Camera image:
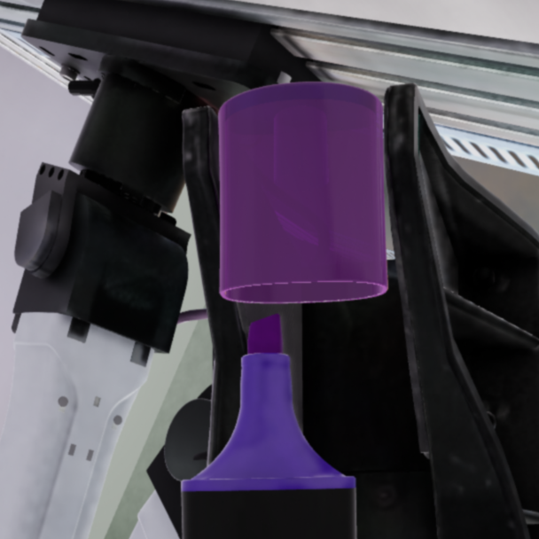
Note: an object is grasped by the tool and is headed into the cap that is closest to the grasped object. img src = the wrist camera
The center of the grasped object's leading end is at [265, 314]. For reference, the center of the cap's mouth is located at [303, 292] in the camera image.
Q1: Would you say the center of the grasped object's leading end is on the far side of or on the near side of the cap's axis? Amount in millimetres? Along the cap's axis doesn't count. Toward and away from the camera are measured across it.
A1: 2.9 mm to the near side

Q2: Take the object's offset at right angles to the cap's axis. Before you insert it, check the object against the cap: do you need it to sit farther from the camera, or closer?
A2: Farther

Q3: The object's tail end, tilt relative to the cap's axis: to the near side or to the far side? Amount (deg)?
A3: 0°
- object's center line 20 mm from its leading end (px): [267, 440]
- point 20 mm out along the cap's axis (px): [305, 417]
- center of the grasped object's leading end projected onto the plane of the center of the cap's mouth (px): [264, 289]
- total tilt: 0°
